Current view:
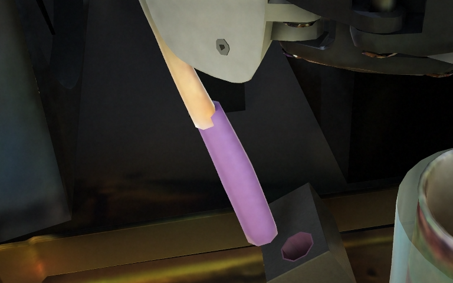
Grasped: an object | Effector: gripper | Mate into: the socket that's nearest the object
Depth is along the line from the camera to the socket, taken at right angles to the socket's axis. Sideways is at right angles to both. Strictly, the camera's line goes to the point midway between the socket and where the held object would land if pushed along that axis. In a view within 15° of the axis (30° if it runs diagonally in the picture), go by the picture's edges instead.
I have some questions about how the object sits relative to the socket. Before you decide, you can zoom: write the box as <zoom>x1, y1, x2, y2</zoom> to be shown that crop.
<zoom>130, 63, 350, 283</zoom>
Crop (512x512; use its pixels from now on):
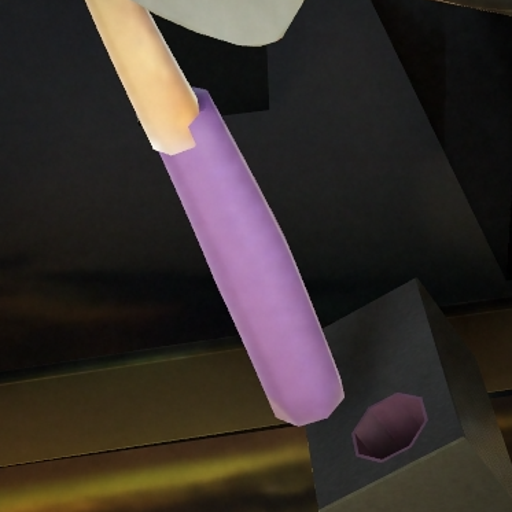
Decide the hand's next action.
Swing the object's rear end 13° left and 9° away from the camera, pivoting on its leading end. Shift the object 7 mm right and 5 mm toward the camera. Then guide it straight in.
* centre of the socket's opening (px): (389, 426)
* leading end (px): (308, 397)
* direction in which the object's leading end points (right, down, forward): [0.31, 0.76, 0.57]
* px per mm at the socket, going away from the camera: 3.9
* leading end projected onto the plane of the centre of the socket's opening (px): (344, 441)
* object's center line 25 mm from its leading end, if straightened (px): (227, 299)
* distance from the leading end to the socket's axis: 9 mm
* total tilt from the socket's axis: 15°
